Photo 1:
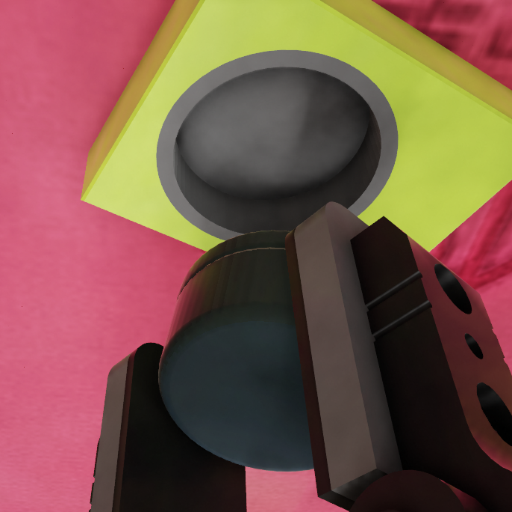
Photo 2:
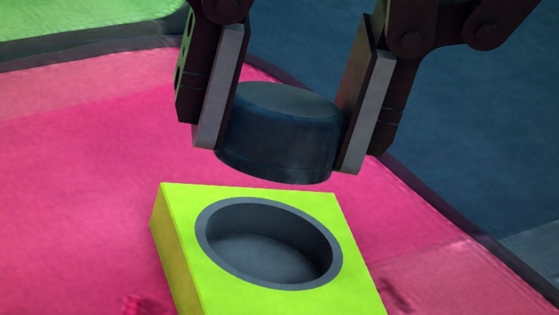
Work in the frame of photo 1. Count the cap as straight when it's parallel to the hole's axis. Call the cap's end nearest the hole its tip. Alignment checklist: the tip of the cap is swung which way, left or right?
right
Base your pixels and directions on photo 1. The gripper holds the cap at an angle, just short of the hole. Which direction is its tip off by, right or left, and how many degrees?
Right, 9.4 degrees
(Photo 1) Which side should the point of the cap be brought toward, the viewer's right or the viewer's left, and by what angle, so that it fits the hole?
The viewer's left, 9.4°
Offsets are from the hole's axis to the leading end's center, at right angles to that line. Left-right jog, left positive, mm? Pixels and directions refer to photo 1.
-2.6 mm
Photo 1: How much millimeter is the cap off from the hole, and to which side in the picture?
2.6 mm to the left
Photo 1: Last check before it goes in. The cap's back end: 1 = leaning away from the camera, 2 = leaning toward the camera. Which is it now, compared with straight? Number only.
2
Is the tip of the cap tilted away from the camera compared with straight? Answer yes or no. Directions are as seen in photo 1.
yes
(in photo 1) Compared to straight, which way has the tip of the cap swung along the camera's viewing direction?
Away from the camera
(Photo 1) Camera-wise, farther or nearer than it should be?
Farther
